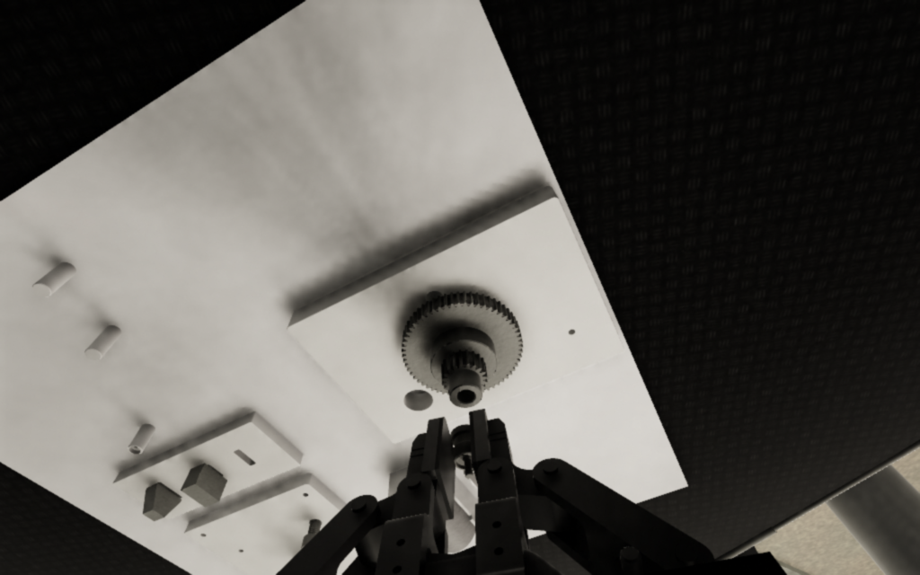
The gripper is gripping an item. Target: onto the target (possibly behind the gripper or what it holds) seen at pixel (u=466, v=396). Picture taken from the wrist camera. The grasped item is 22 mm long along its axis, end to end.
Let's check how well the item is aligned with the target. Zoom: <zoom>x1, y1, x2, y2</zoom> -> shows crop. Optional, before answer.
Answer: <zoom>380, 350, 550, 520</zoom>
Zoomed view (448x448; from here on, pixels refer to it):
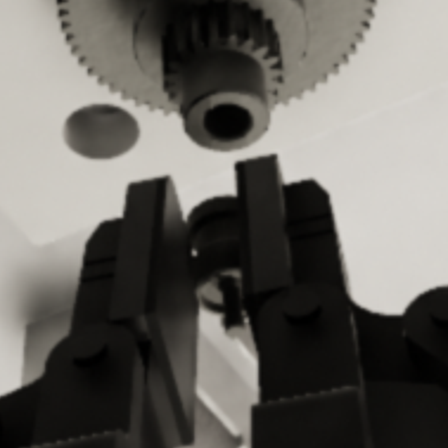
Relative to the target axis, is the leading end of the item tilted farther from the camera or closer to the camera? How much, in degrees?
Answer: 2 deg closer
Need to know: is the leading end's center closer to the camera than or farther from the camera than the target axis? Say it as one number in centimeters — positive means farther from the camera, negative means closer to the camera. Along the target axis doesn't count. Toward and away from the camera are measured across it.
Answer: 1.0
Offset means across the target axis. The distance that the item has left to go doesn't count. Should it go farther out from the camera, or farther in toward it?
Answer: Farther in toward the camera, 10 mm.
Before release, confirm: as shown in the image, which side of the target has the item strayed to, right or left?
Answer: Left
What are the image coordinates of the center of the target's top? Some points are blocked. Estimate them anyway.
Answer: (227, 122)
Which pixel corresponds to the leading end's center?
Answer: (225, 220)
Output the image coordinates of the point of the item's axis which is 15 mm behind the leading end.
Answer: (232, 296)
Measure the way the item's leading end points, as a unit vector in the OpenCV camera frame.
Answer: [-0.06, -0.57, 0.82]
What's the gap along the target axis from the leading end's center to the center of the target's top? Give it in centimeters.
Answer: 1.3 cm
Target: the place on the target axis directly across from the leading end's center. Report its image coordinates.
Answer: (231, 179)
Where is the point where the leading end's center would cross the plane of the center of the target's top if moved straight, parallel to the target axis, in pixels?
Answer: (220, 162)
